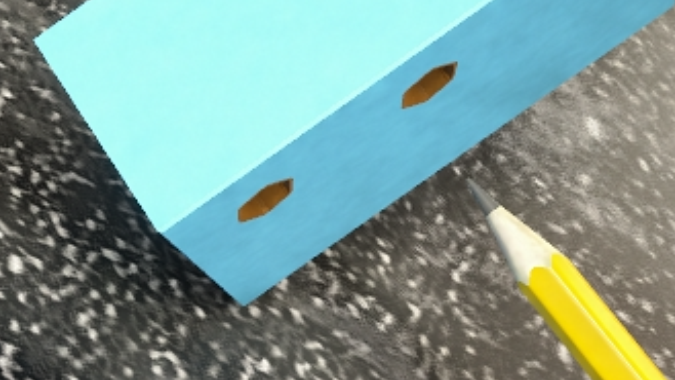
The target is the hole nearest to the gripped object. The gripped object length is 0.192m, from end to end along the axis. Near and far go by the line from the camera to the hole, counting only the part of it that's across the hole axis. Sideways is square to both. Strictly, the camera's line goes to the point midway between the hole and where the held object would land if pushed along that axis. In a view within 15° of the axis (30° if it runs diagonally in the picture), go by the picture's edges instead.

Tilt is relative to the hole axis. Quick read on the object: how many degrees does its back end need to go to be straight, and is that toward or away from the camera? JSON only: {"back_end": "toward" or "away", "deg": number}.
{"back_end": "toward", "deg": 7}
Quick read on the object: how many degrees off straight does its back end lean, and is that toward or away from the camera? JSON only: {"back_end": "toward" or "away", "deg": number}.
{"back_end": "away", "deg": 7}
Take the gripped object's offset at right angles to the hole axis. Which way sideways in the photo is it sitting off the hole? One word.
left
